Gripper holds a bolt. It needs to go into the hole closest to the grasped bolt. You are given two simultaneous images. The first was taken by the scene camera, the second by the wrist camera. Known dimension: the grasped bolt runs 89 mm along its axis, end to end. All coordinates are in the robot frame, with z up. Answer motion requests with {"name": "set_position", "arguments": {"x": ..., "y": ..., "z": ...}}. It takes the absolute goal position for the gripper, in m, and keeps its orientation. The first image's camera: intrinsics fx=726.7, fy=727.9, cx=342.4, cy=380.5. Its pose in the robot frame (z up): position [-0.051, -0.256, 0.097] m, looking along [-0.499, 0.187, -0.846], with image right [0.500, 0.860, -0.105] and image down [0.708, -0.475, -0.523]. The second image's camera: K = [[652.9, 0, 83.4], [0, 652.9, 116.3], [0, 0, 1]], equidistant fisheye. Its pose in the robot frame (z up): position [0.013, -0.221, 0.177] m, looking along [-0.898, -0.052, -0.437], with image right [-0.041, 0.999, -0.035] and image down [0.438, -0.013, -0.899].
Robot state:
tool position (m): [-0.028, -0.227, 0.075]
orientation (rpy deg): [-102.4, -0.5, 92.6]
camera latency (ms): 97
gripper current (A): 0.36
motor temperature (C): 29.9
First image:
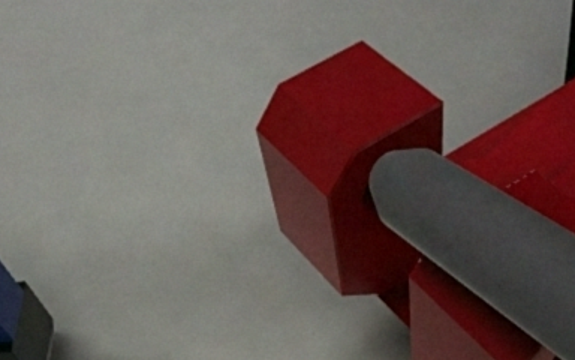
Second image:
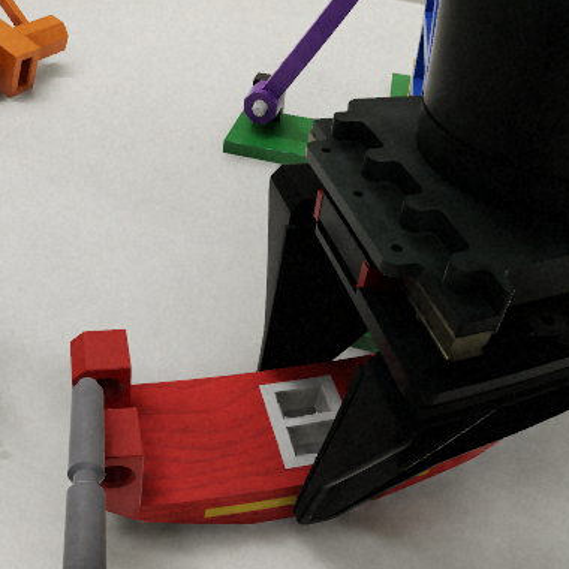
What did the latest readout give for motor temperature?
29.9 C

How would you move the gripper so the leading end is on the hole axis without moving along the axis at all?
{"name": "set_position", "arguments": {"x": -0.029, "y": -0.222, "z": 0.065}}

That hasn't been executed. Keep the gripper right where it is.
{"name": "set_position", "arguments": {"x": -0.028, "y": -0.227, "z": 0.075}}
